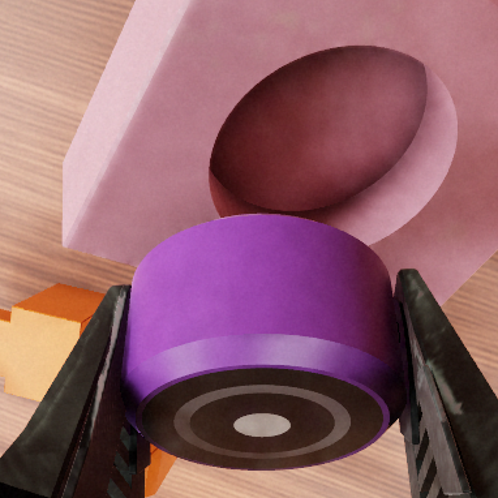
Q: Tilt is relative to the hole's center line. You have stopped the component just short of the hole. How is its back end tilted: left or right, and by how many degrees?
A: Left, 12.4°
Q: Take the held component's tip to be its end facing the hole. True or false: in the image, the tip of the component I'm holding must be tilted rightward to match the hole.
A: False
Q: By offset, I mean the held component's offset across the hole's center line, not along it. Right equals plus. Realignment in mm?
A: 20.1 mm
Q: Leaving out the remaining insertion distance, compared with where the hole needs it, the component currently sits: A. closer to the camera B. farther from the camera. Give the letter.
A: B
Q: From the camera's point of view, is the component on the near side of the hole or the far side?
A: The far side.
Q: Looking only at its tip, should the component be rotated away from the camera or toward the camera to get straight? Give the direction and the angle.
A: Away from the camera, 5.2°
